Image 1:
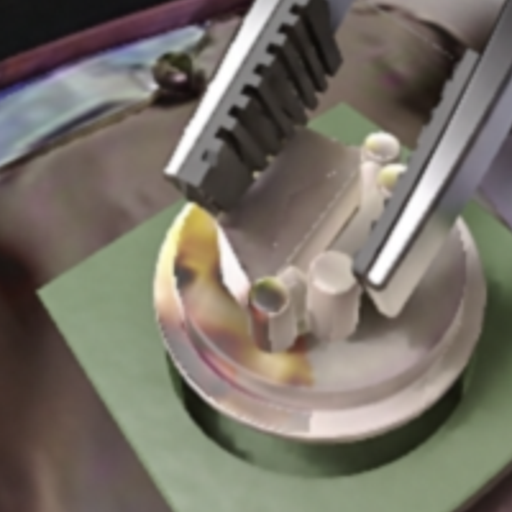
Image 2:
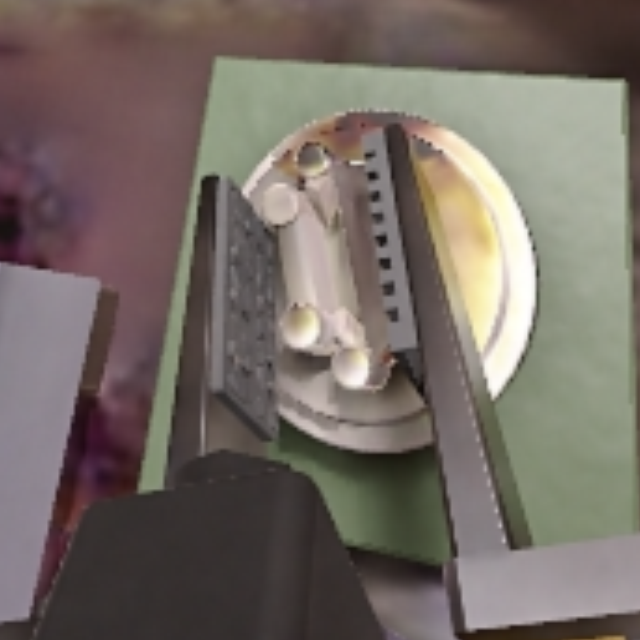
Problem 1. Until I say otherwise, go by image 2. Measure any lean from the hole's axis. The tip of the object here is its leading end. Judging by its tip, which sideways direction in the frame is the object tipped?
Right
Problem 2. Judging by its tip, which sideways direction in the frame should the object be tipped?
Left
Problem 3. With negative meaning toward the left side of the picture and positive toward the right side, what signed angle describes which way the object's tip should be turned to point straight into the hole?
-5°
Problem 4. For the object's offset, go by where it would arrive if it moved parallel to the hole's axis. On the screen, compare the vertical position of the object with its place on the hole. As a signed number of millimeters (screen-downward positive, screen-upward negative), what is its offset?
+1 mm
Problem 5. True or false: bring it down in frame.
False
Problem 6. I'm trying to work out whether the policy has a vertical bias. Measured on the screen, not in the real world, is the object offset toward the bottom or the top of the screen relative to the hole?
Bottom
